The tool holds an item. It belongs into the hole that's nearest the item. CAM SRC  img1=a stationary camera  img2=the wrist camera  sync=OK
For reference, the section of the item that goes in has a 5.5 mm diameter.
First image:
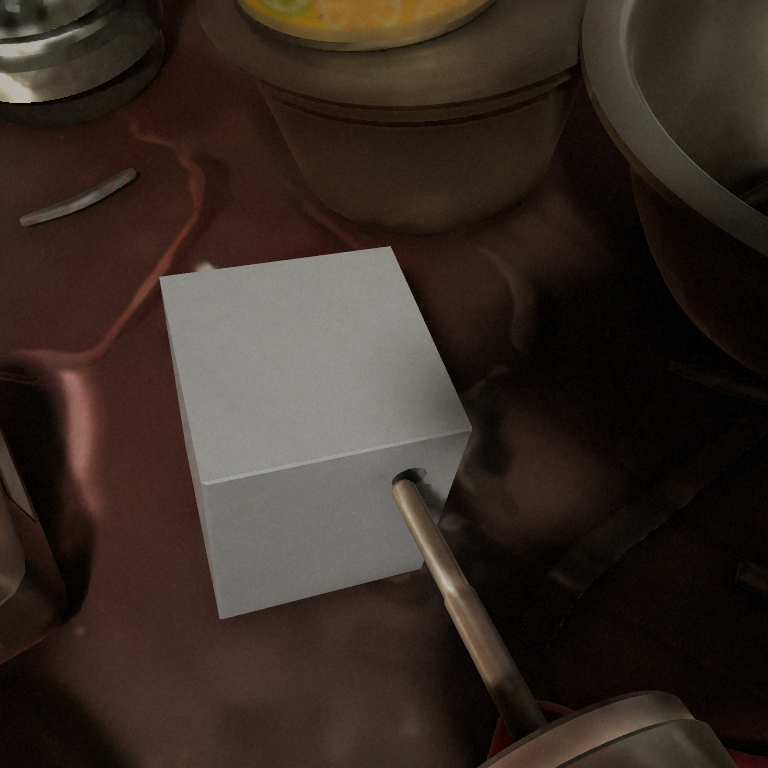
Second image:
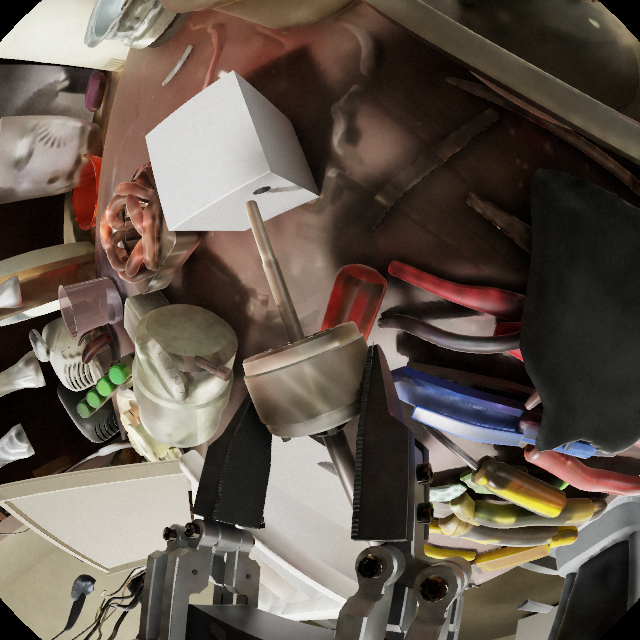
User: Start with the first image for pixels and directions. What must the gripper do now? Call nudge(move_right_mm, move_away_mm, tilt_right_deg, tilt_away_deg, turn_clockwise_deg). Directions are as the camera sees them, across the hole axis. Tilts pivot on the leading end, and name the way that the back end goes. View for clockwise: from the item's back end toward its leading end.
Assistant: nudge(2.0, 6.5, -6, 8, 0)
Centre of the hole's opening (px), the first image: (409, 477)
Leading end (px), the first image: (401, 486)
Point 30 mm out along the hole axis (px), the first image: (463, 622)
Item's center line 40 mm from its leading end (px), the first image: (503, 679)
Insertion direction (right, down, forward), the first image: [-0.30, -0.78, 0.55]
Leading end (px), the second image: (250, 202)
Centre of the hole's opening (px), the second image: (261, 190)
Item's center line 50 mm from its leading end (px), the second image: (293, 329)
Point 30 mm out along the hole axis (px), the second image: (287, 261)
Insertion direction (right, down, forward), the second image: [-0.34, -0.93, -0.16]
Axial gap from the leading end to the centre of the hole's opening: 4.3 mm
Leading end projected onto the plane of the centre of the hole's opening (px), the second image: (246, 192)
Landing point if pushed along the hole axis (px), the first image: (394, 467)
